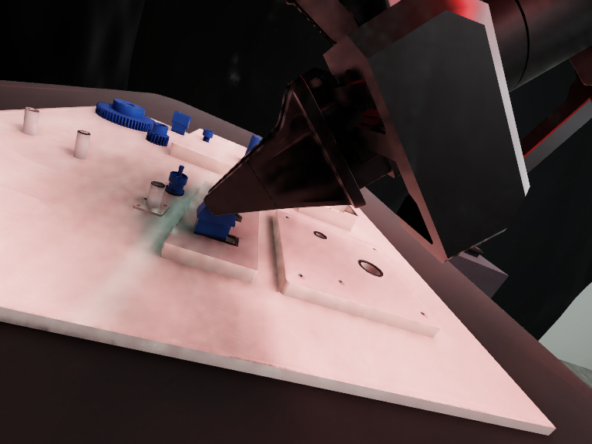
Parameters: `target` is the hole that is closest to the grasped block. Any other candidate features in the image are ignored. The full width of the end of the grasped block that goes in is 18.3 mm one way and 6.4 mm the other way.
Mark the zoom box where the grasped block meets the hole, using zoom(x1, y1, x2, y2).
zoom(140, 180, 250, 290)
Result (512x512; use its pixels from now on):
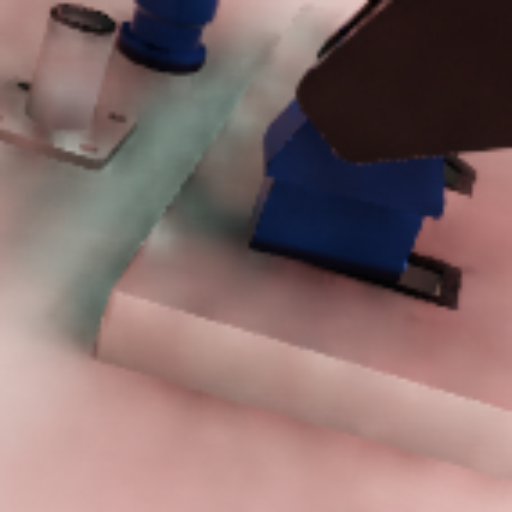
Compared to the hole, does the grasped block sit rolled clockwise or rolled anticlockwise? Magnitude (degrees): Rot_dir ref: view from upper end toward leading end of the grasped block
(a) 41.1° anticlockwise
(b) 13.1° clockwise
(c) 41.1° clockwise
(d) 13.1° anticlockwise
d
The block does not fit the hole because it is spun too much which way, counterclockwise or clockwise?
counterclockwise
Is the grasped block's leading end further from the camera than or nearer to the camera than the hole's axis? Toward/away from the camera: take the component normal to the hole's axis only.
Nearer
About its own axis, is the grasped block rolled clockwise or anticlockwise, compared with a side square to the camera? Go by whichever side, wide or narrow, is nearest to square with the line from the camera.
Anticlockwise
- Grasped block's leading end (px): (323, 253)
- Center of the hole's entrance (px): (367, 259)
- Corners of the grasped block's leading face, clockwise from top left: (247, 223), (393, 257), (398, 282), (248, 249)
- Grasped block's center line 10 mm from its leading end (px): (350, 183)
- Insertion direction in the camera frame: [-0.40, 0.86, 0.32]
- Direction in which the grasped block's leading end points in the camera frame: [-0.41, 0.86, 0.31]
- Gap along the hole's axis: 1.0 mm
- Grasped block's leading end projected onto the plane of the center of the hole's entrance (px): (321, 260)
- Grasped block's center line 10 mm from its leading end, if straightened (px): (349, 183)
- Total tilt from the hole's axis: 0.9°
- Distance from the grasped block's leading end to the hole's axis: 6.7 mm
